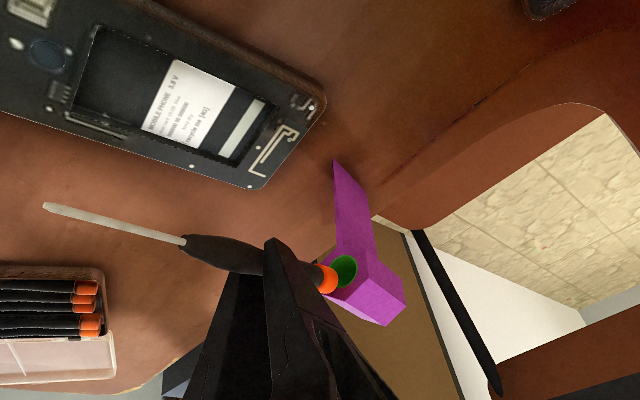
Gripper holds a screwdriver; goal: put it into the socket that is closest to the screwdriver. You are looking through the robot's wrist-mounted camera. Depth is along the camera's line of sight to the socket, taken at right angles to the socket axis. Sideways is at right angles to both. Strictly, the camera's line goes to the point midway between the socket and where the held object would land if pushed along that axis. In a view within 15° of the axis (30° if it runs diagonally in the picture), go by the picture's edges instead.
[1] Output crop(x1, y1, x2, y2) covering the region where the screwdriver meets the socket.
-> crop(270, 230, 370, 330)
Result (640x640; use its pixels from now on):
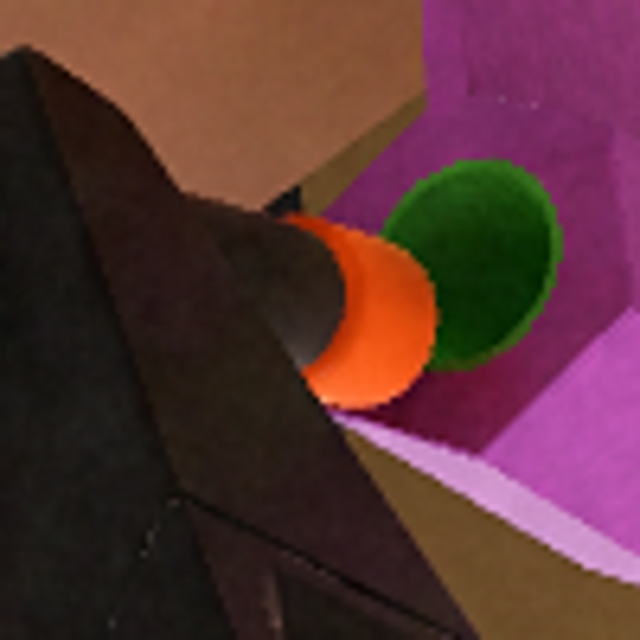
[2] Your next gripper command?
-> Tilt the screwdriver's tail end 8.2 deg up in the image and 11.6 deg away from the camera, pivoting on its leading end. Move the screwdriver 7.0 mm up in the image and 1.2 mm towards the camera. Then slide it straight in.
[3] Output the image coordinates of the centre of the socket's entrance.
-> (461, 263)
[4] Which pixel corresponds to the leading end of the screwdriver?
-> (369, 323)
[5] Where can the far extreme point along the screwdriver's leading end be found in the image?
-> (307, 283)
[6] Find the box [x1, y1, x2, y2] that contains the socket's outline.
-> [375, 168, 552, 361]
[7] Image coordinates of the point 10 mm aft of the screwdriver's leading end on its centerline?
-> (298, 304)
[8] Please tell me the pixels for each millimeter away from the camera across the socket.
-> 11.5
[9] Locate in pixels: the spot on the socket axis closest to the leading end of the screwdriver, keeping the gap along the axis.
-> (437, 246)
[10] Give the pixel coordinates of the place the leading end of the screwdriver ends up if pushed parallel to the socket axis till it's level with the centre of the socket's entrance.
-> (394, 340)
